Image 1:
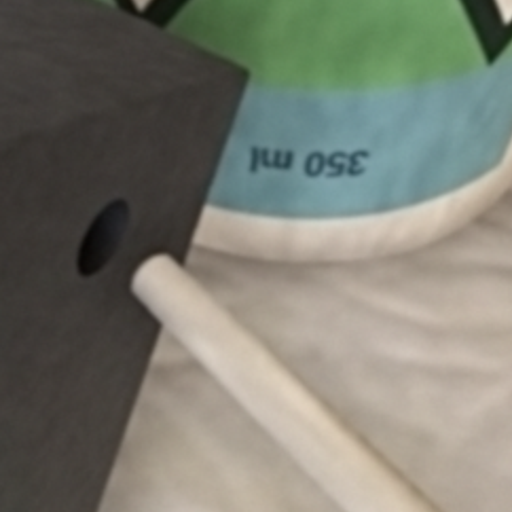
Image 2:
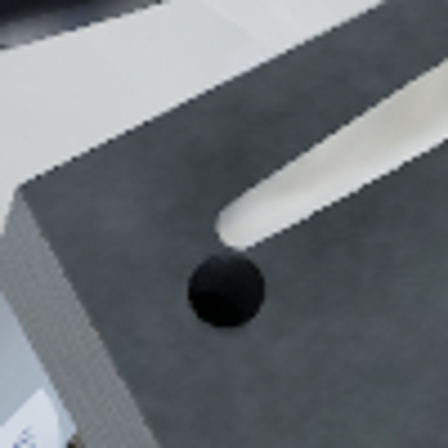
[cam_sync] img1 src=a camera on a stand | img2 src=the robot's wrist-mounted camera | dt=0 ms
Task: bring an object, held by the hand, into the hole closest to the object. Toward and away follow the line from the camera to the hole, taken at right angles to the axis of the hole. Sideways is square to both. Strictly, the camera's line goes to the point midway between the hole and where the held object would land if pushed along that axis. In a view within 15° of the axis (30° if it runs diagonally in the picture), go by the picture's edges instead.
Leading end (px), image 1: [145, 268]
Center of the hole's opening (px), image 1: [103, 238]
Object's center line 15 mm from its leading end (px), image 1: [297, 417]
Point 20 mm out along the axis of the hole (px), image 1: [364, 383]
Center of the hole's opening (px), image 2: [227, 290]
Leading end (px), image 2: [236, 227]
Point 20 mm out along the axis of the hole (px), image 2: [266, 223]
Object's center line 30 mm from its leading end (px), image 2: [401, 127]
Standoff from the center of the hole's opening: 2.0 mm
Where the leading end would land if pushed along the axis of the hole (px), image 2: [232, 234]
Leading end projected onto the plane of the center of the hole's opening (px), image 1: [122, 255]

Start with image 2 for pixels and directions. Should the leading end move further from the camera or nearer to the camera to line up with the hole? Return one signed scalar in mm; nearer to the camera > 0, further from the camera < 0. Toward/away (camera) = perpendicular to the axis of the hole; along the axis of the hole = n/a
+4.0

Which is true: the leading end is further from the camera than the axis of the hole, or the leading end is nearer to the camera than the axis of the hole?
Further

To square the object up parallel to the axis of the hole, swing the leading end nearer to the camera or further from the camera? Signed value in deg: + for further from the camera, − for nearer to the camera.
+6

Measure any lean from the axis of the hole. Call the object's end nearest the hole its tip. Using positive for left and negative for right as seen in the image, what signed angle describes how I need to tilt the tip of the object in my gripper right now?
-13°

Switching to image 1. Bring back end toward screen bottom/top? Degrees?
Toward screen top, 14°

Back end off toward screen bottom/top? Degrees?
Toward screen bottom, 14°
